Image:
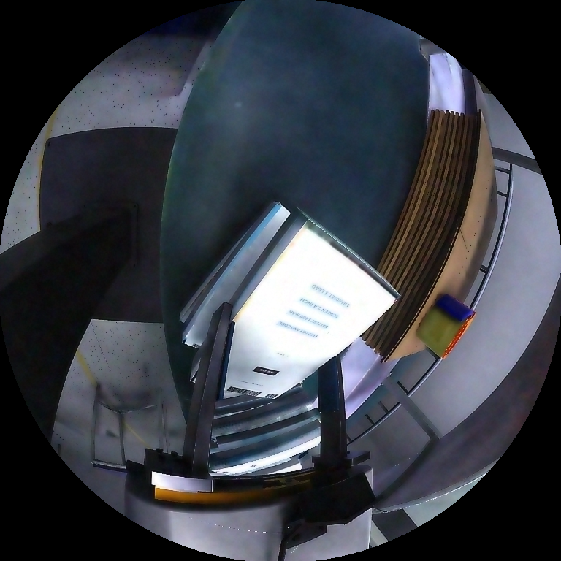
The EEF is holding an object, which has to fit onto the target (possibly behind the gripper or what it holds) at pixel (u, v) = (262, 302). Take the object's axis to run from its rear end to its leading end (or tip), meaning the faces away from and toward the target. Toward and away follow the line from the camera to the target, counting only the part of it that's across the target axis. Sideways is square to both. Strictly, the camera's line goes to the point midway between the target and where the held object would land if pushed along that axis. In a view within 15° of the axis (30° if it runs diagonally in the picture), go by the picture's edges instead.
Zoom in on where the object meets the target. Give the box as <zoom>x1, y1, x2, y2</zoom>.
<zoom>100, 170, 420, 490</zoom>
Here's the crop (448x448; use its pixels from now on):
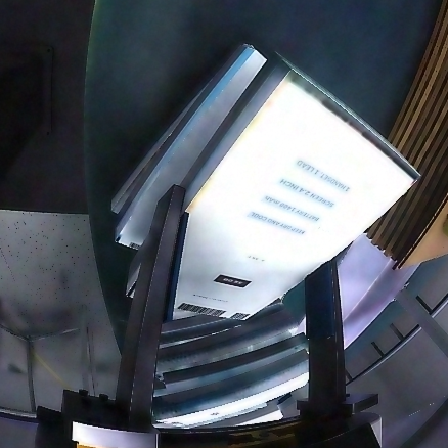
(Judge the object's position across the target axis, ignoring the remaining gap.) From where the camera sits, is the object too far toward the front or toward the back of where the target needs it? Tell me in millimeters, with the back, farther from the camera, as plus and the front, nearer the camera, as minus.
-3.9 mm
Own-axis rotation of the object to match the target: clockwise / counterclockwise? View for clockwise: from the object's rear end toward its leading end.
Clockwise
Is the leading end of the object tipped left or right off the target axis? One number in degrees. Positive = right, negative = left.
14.5
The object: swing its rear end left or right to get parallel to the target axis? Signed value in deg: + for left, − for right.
-14.5
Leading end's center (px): (251, 217)
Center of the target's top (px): (227, 185)
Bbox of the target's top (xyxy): [113, 48, 336, 271]
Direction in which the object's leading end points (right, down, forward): [-0.15, -0.56, 0.82]
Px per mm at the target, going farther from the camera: 1.2
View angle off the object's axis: 48.1 degrees
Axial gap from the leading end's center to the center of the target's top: 3.88 cm
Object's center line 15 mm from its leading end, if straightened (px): (262, 236)
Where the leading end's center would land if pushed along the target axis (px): (228, 179)
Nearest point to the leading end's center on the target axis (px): (249, 224)
